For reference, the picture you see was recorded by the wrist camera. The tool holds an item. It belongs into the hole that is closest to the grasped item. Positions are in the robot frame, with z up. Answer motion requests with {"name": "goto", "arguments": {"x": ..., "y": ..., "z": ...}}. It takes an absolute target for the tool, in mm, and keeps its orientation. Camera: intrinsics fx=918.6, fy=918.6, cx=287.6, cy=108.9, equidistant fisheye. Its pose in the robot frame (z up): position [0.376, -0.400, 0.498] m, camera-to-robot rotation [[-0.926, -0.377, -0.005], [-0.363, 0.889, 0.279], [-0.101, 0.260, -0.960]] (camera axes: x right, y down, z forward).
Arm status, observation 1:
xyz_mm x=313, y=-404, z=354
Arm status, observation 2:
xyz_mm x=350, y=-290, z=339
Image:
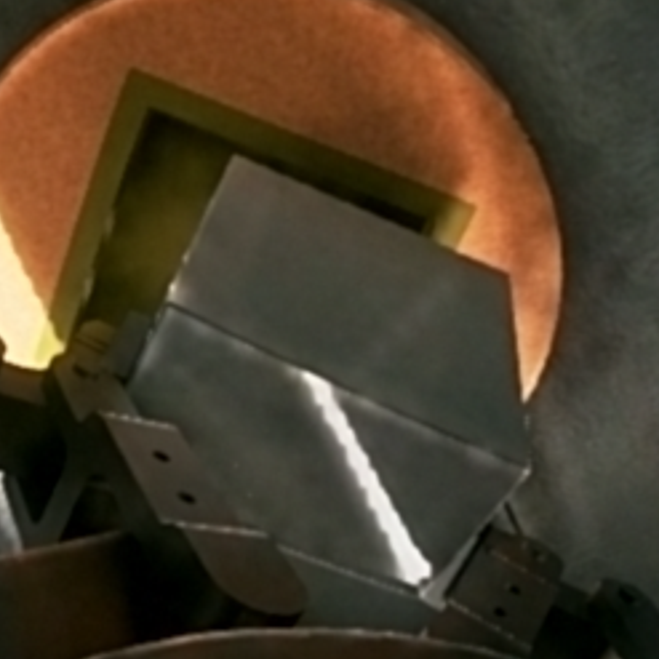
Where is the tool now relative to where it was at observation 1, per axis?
x=37, y=114, z=-15

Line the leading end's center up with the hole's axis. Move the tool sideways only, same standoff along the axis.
{"name": "goto", "arguments": {"x": 370, "y": -288, "z": 339}}
